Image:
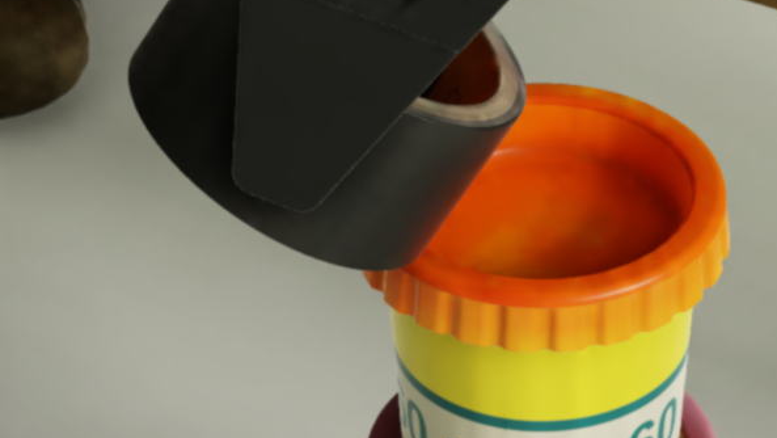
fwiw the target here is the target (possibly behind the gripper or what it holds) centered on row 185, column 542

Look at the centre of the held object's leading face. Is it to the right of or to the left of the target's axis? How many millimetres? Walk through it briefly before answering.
Bottom at (278, 153), target at (542, 185)
Gap along the axis ≈ 12.4 mm
Pushed straight on, it lands at (280, 229)
Its miss has a component of 261.9 px to the left
Scale that way ≈ 7.49 px/mm
Offset = 261.9 / 7.49 = 35.0 mm
=> Left, 35.0 mm
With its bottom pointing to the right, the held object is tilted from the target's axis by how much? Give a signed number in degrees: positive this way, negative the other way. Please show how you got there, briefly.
Bottom at (278, 153)
10 mm back along its center line: (317, 96)
If it were straight, that would be at (276, 91)
The difference has a component of 40.6 px to the right
At about 7.68 px/mm, that's 40.6 / 7.68 = 5.3 mm
Its tail end leans asin(5.3 / 10) = 32° that way, so its bottom points to the left
=> -32
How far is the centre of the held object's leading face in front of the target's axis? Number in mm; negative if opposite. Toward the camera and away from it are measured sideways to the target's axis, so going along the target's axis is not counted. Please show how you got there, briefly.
Bottom at (278, 153), target at (542, 185)
Gap along the axis ≈ 12.4 mm
Pushed straight on, it lands at (280, 229)
Its miss has a component of 40.2 px toward the viewer
Scale that way ≈ 4.46 px/mm
Offset = 40.2 / 4.46 = 9.0 mm
=> 9.0
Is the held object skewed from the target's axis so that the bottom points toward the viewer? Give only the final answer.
Yes
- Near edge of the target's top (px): (547, 298)
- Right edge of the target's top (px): (727, 182)
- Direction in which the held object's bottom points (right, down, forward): [-0.54, 0.75, 0.39]
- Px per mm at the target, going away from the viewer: 4.4
